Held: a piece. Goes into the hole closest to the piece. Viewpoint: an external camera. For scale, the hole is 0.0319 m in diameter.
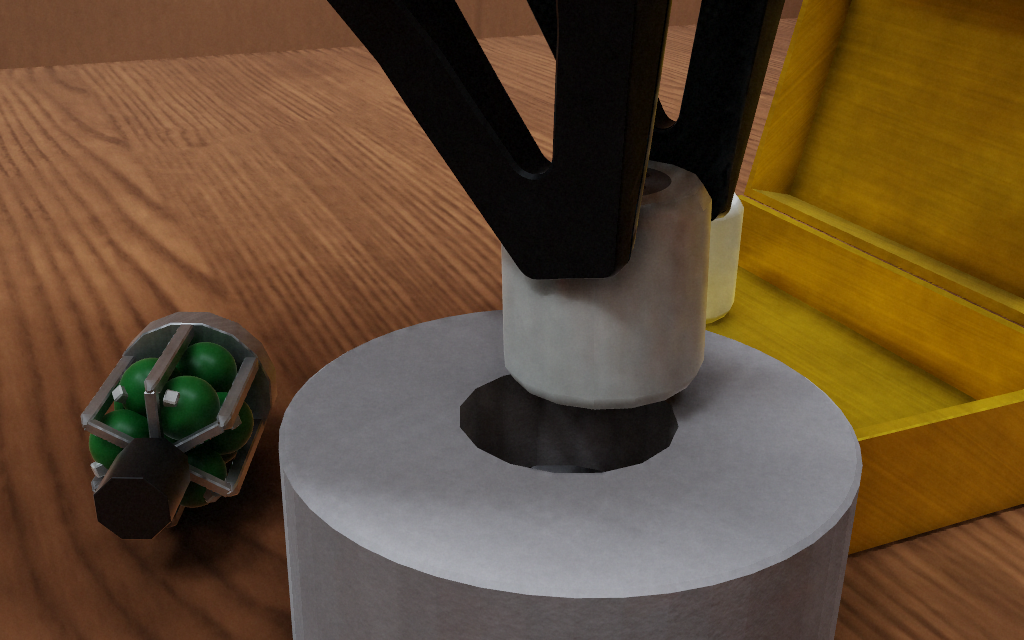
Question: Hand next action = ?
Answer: Tilt the piece's top 2 degrees to the right, pivoting on its lower end. Move the piece 0.5 cm to the left and 0.9 cm toward the viewer. Then push it straight in.

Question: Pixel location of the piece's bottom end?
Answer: (602, 369)

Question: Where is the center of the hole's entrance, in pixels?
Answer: (567, 416)

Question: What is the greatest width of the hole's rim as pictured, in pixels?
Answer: 220

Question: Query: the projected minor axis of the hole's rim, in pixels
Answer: 105

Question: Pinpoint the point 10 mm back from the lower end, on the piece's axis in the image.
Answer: (603, 309)

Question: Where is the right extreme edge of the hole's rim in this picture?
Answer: (678, 422)

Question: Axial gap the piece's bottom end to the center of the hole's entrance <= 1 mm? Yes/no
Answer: No

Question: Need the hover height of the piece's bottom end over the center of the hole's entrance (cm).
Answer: 0.4

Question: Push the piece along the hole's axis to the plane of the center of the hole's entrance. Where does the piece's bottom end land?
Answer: (601, 390)

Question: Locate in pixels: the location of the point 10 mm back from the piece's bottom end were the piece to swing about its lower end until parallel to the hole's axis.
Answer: (605, 309)
